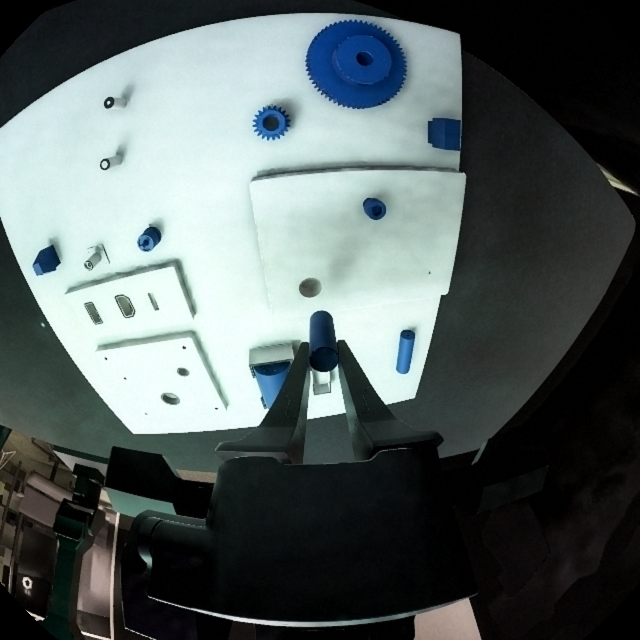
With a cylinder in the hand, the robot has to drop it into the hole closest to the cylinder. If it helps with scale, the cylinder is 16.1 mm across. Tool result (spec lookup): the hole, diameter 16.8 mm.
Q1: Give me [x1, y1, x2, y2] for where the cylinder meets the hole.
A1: [220, 220, 400, 400]
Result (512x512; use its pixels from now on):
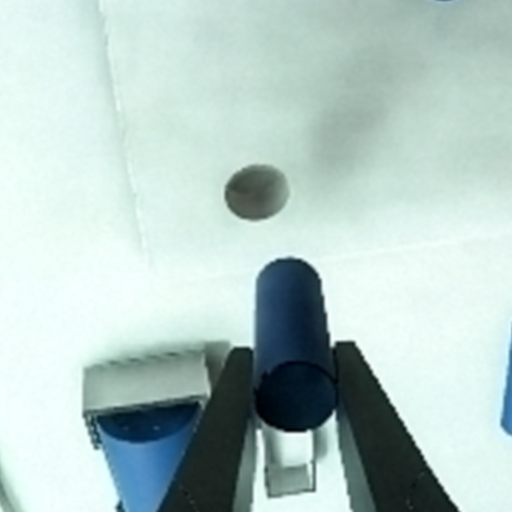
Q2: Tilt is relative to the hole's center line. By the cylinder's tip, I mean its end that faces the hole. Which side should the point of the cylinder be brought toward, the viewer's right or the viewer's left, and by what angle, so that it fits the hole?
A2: The viewer's left, 4.8°
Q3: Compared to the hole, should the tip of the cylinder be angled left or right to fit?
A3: Left.
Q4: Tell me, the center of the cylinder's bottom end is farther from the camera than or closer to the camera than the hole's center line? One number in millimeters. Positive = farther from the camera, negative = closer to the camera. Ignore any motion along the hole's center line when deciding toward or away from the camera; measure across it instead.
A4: +12.0
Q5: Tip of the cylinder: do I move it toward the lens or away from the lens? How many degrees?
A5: Toward the lens, 13.9°
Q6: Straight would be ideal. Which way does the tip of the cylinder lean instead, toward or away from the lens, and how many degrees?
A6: Away from the lens, 13.9°
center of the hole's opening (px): (257, 193)
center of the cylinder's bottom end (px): (288, 287)
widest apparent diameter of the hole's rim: 65 px
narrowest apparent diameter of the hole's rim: 56 px
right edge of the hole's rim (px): (289, 184)
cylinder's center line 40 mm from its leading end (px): (294, 374)
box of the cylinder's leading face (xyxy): [254, 256, 321, 317]
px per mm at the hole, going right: 3.9
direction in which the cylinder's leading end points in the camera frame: [-0.02, -0.42, 0.91]
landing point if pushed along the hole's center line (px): (272, 229)
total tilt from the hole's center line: 14.6°
